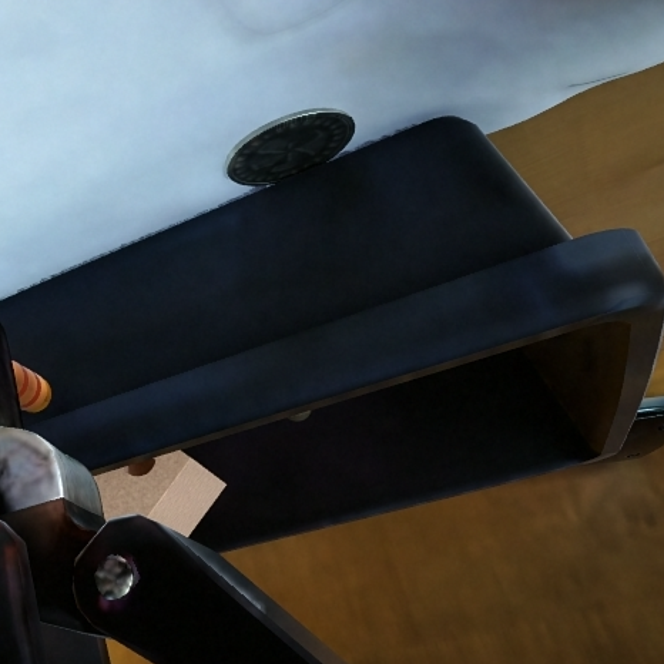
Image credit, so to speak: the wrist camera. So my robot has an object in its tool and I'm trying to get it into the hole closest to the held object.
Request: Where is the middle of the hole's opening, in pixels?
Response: [137, 457]

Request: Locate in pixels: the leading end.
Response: [35, 395]

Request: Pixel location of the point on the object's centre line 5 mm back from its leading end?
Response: [24, 389]

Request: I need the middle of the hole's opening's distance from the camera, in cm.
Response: 25.1 cm

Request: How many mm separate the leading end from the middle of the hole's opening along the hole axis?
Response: 75.2 mm

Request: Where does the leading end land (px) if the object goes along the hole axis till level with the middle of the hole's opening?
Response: [142, 461]

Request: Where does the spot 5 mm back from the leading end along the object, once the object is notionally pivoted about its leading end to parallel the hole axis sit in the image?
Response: [25, 388]

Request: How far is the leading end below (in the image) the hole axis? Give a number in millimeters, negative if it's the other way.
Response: 1.2

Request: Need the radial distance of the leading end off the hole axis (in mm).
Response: 1.8 mm
